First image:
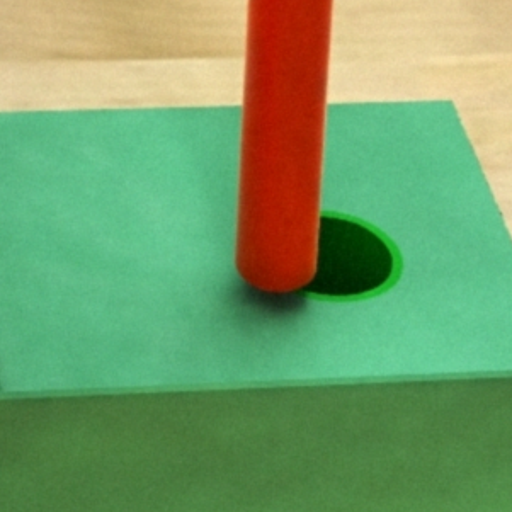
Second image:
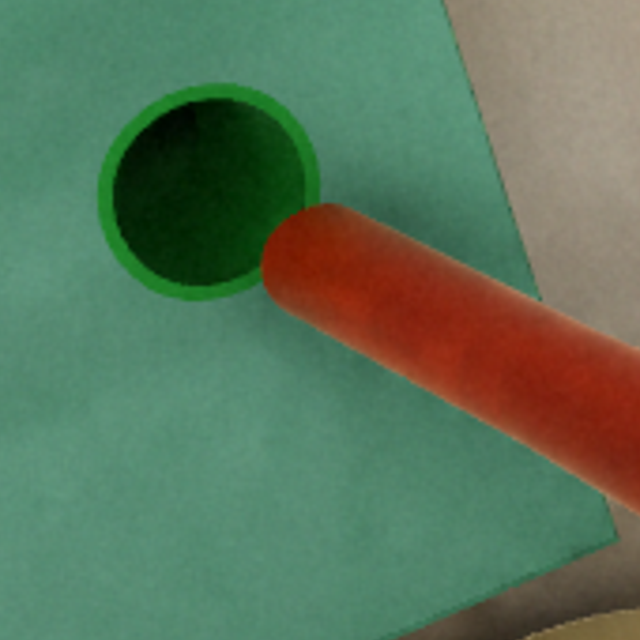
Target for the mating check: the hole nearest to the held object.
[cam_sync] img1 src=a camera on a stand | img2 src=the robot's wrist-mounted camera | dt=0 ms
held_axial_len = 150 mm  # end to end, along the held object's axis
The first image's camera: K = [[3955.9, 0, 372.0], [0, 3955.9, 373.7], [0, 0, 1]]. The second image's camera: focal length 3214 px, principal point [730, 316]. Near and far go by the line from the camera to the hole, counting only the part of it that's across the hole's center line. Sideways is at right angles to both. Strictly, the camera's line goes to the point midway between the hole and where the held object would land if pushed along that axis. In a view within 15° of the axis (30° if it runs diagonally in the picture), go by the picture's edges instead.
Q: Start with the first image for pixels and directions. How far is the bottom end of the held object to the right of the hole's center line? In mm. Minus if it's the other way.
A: -5.7

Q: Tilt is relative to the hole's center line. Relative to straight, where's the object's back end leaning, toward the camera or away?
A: It's leaning toward the camera.

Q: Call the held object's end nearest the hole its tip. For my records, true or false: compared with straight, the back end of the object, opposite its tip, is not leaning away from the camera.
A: True

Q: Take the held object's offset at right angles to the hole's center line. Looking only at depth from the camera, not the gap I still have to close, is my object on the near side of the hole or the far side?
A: It's on the near side.

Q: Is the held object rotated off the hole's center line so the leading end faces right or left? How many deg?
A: 2.8° right

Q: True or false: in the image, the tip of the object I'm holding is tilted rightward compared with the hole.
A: True
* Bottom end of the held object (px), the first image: [275, 263]
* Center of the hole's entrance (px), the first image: [327, 255]
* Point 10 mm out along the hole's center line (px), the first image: [336, 182]
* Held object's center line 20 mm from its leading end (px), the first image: [283, 123]
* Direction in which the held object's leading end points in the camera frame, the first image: [-0.06, 0.74, 0.67]
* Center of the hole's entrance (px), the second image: [210, 192]
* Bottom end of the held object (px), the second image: [319, 260]
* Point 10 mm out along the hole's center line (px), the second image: [240, 211]
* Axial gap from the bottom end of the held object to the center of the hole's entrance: 3.4 mm
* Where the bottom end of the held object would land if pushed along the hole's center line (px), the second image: [308, 253]
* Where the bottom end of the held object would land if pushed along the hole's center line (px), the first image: [272, 287]
